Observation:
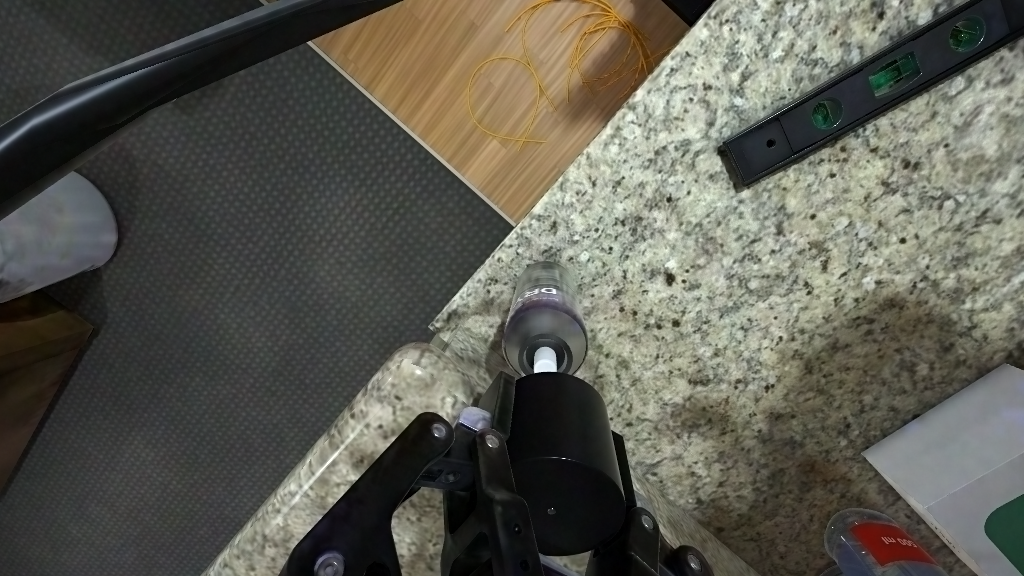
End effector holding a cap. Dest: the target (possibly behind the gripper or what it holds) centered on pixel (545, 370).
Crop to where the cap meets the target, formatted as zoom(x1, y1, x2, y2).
zoom(470, 310, 670, 510)
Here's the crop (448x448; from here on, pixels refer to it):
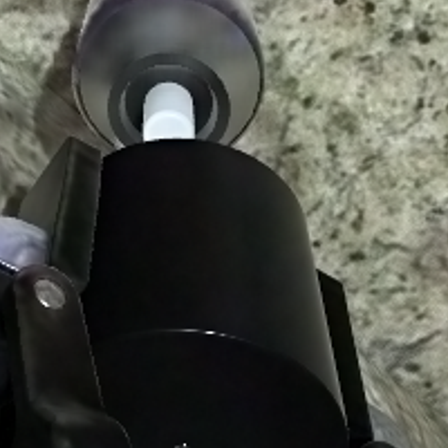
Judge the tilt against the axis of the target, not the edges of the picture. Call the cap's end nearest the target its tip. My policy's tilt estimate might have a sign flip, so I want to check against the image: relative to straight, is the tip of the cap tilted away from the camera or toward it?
The tip is tilted toward the camera.
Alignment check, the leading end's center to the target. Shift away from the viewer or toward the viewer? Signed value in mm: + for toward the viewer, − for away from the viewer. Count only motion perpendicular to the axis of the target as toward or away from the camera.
9.7
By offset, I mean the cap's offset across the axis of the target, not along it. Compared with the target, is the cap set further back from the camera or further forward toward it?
Further back
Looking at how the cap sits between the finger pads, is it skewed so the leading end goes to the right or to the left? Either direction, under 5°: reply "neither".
neither
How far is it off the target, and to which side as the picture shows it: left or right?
2.3 mm to the right
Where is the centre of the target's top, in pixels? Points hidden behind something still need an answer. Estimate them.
(168, 136)
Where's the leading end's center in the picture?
(179, 241)
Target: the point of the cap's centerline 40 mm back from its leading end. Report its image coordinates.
(183, 415)
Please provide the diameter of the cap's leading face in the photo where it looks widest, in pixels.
253 px
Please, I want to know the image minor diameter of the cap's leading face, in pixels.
195 px
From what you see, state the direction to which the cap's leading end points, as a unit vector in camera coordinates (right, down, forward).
[0.07, -0.42, 0.91]
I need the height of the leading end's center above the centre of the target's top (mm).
27.0 mm
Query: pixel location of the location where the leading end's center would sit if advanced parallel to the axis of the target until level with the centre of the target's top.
(178, 174)
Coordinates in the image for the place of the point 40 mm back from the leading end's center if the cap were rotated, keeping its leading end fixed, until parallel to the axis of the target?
(182, 384)
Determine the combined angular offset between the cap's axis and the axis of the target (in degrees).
9°
